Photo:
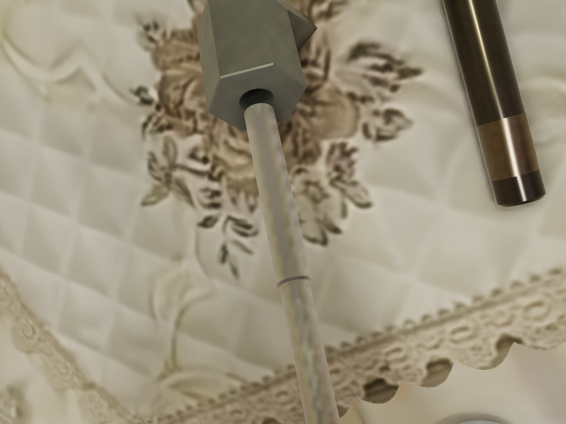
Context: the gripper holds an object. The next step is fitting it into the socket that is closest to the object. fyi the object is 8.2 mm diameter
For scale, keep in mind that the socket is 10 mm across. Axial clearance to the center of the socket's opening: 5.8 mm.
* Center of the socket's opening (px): (256, 100)
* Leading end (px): (259, 113)
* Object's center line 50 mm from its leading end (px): (294, 284)
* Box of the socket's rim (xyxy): [239, 88, 274, 112]
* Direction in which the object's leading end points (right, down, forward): [-0.18, -0.87, 0.45]
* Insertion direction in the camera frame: [-0.17, -0.88, 0.45]
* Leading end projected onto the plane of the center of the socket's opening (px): (255, 96)
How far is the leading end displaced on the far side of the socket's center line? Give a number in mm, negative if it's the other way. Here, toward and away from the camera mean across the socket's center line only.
-2
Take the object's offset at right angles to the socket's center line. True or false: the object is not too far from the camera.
True
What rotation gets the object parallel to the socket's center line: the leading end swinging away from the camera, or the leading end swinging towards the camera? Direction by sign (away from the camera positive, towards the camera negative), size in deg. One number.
0
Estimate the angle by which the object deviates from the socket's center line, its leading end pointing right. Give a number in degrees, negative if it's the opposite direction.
-1
